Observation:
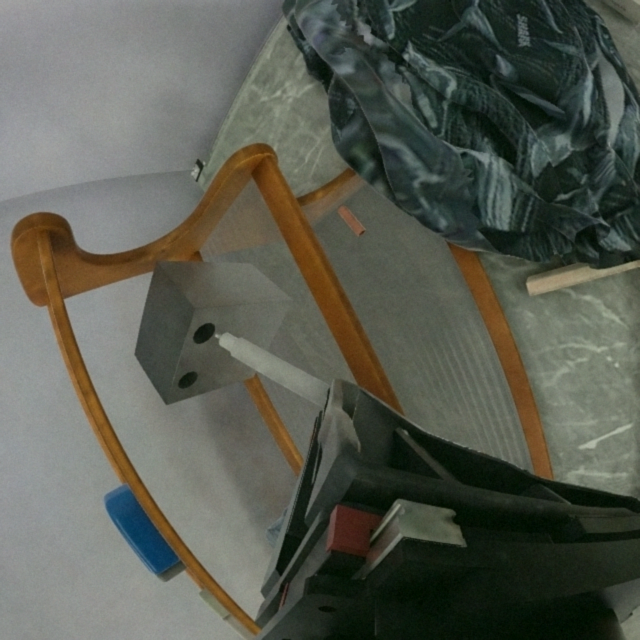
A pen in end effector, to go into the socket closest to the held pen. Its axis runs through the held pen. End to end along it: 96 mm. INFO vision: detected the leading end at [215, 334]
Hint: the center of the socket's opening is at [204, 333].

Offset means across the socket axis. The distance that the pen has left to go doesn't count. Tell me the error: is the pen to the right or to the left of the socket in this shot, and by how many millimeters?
To the right, 4 millimeters

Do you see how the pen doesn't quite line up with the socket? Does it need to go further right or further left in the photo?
It needs to go further left.

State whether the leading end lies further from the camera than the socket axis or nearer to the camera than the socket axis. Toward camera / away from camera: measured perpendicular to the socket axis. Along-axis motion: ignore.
nearer

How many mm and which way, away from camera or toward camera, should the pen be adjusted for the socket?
6 mm away from the camera.

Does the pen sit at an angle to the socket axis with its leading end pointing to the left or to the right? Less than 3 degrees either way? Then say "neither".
left

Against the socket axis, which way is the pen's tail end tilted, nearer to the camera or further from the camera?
nearer
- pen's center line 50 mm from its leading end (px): [301, 383]
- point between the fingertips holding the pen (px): [357, 410]
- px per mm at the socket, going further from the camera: 1.1
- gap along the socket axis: 9 mm
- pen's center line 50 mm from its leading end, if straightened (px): [283, 407]
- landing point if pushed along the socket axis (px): [206, 323]
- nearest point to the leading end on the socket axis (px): [213, 344]
